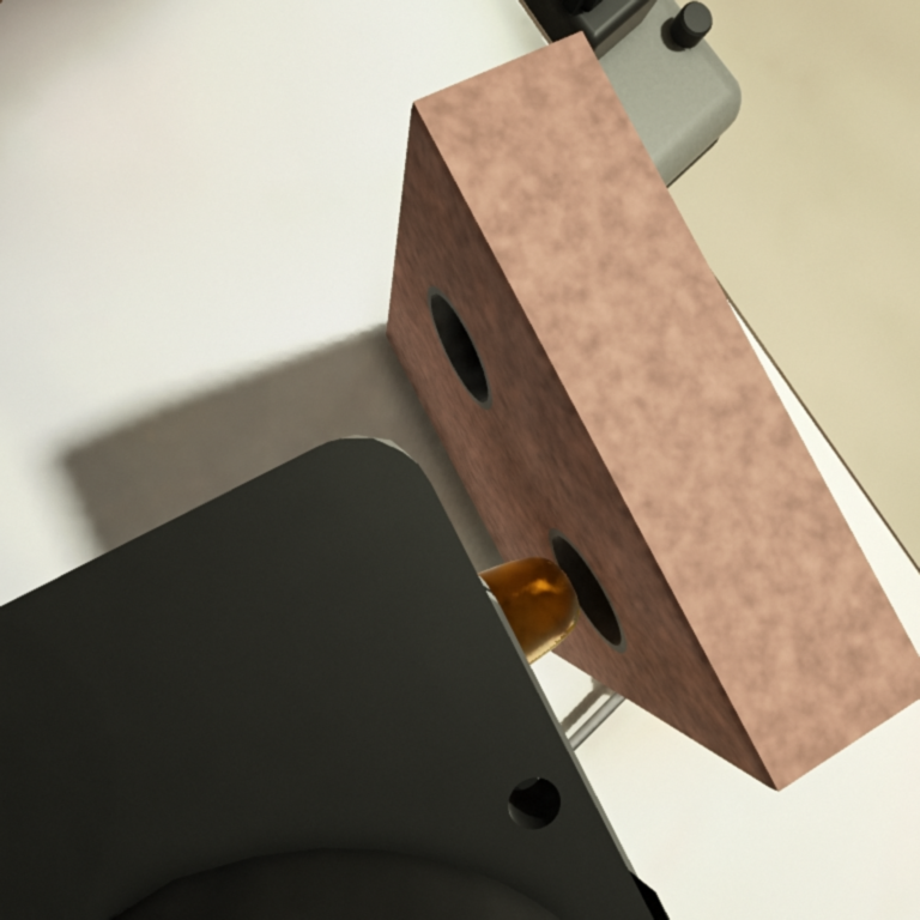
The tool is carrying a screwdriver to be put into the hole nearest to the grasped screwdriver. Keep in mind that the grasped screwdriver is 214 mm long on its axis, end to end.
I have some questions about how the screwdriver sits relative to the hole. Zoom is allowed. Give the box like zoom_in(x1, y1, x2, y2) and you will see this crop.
zoom_in(500, 480, 700, 680)
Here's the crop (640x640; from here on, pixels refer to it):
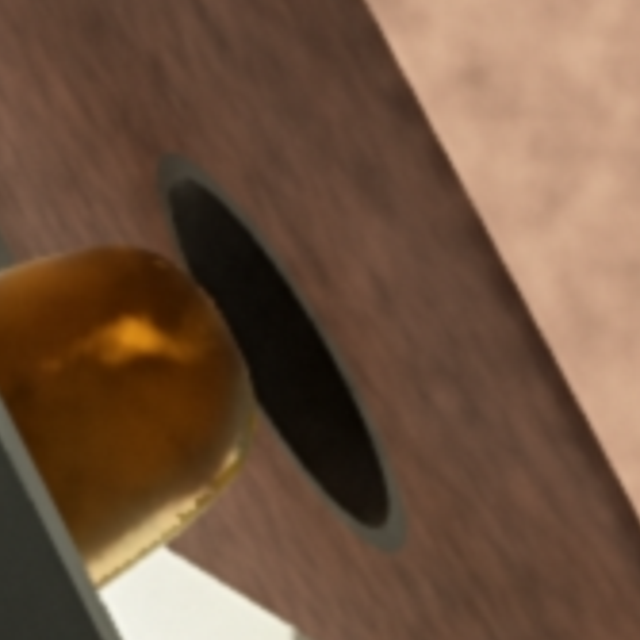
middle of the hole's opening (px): (274, 350)
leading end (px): (221, 332)
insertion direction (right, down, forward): [0.88, -0.45, 0.17]
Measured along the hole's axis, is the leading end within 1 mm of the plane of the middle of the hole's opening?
yes
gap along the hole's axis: 0.8 mm
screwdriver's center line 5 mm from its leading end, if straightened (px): (159, 367)
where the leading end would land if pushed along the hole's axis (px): (230, 326)
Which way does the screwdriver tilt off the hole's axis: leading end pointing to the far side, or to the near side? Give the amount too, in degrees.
near side, 1°
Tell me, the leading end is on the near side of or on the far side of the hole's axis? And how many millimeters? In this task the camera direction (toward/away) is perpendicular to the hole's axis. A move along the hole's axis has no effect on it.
far side, 7.6 mm
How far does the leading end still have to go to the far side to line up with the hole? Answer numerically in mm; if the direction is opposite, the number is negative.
-7.6
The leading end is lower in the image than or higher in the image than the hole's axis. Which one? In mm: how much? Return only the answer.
higher, 2.8 mm
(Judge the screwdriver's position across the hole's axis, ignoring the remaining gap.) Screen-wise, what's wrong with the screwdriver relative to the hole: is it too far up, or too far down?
It's too far up on the screen.
